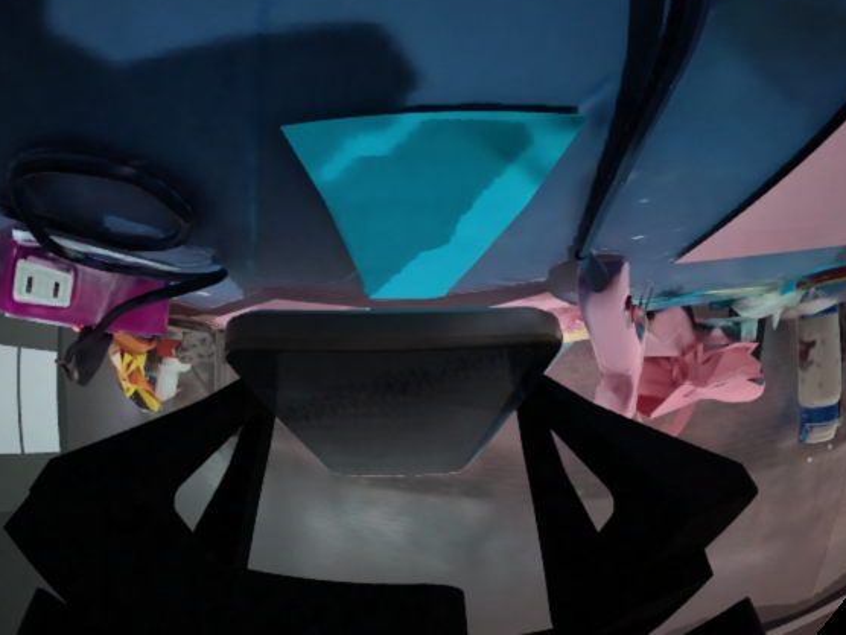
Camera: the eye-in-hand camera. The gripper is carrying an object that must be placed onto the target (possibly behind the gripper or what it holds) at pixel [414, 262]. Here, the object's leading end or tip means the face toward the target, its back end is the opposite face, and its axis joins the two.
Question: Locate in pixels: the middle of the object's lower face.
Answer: (396, 424)
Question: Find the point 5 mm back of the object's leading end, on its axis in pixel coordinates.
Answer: (397, 435)
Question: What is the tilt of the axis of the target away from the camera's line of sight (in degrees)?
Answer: 76°
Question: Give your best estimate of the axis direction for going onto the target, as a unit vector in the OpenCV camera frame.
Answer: [-0.01, -0.97, 0.22]
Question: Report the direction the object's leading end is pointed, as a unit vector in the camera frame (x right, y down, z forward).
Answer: [-0.02, -0.77, 0.64]
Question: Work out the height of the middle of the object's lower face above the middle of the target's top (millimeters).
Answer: 66.0 mm
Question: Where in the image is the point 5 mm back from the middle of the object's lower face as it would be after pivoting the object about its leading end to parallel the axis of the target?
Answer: (396, 435)
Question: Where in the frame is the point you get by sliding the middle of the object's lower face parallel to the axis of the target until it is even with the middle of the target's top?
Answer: (394, 263)
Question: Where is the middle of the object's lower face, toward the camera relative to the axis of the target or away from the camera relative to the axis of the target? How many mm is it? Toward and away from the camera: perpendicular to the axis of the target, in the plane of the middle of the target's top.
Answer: Hard to tell from this view: probably between 2.0 mm toward and 9.0 mm away. I'd look again from closer, or from another side.
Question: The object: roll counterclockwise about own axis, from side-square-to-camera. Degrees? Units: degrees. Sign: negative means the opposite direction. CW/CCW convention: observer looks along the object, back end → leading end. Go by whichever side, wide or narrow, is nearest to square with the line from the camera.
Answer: 0
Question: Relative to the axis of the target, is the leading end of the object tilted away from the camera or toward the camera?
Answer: away
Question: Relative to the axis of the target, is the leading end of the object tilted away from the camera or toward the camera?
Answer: away
